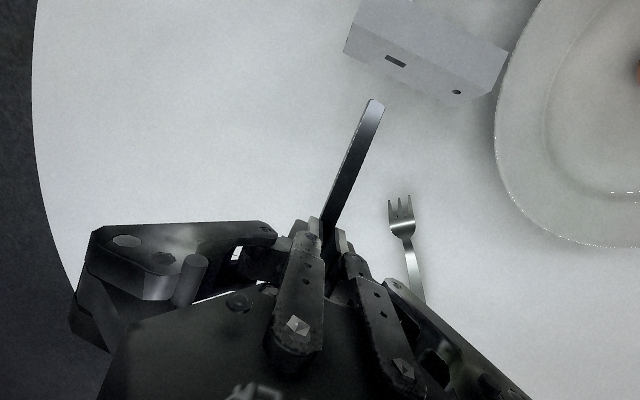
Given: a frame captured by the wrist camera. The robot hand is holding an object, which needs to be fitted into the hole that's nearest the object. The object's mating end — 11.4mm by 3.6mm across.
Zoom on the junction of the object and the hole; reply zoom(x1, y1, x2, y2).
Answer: zoom(330, 10, 480, 160)
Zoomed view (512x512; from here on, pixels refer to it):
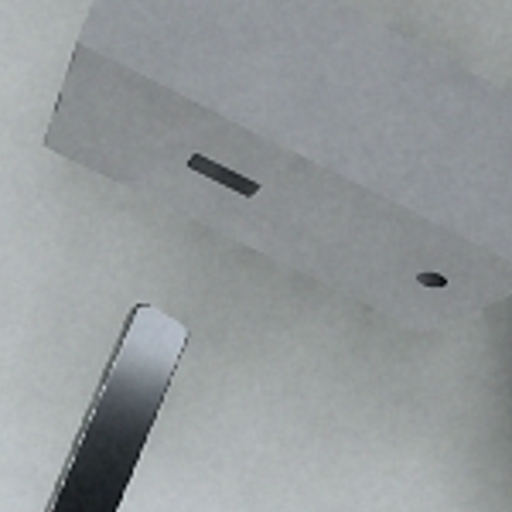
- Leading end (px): (161, 316)
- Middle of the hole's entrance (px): (222, 176)
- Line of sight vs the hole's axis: 62°
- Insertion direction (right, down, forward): [0.39, -0.92, -0.05]
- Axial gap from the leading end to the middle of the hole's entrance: 27.7 mm
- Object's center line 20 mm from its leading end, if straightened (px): (115, 424)
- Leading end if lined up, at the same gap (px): (158, 324)
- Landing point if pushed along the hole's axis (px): (227, 165)
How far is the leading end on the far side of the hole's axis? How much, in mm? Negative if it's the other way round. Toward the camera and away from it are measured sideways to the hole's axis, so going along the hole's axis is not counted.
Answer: -3.7
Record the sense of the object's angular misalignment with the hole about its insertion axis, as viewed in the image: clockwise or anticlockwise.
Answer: clockwise
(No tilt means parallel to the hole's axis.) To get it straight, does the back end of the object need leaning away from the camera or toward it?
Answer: Away from the camera
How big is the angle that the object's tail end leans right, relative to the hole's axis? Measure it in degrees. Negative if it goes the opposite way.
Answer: 0
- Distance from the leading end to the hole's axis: 3.7 mm
